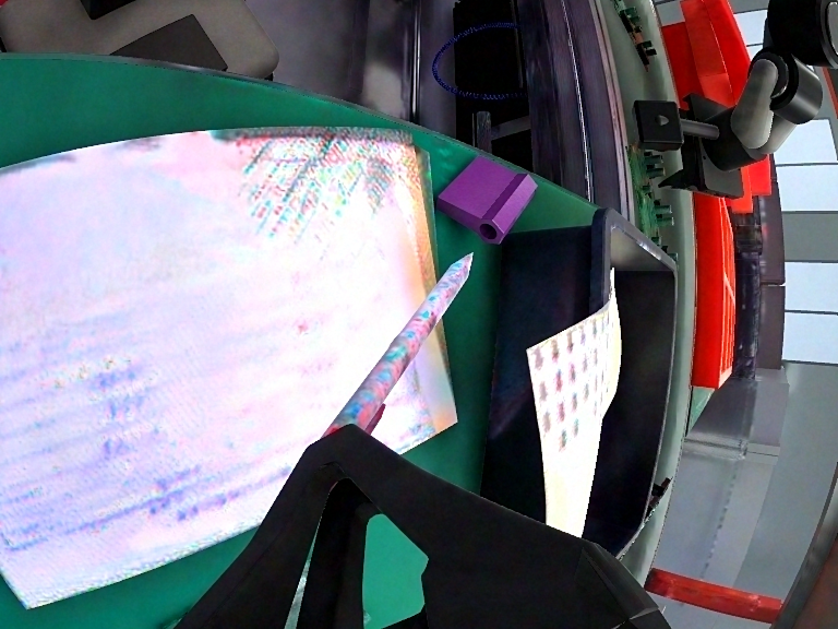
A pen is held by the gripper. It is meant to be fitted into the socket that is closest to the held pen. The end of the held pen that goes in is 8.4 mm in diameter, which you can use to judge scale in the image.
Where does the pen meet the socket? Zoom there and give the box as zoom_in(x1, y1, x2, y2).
zoom_in(430, 170, 550, 290)
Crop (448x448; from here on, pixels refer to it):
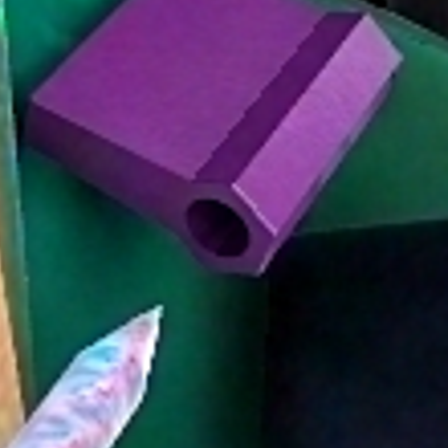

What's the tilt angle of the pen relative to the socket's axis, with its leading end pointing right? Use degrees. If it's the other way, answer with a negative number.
-1

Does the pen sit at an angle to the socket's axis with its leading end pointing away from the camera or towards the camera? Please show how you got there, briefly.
Leading end at [158, 308]
20 mm back along its center line: [95, 398]
If it were straight, that would be at [71, 423]
The difference has a component of 28.3 px towards the camera
At about 5.03 px/mm, that's 28.3 / 5.03 = 5.6 mm
Its tail end leans asin(5.6 / 20) = 16° that way, so its leading end points away from the camera
So: Away

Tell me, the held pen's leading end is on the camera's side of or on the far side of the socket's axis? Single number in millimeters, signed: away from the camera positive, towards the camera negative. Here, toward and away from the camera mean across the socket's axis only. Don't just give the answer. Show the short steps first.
Leading end at [158, 308], socket at [217, 228]
Gap along the axis ≈ 21.8 mm
Pushed straight in, it lands at [240, 200]
Its miss has a component of 36.2 px towards the camera
Scale that way ≈ 5.24 px/mm
Offset = 36.2 / 5.24 = 6.9 mm
So: -6.9
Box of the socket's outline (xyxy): [185, 198, 250, 257]
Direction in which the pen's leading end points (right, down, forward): [0.44, -0.59, 0.67]
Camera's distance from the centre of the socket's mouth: 19.2 cm
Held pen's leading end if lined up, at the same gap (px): [136, 334]
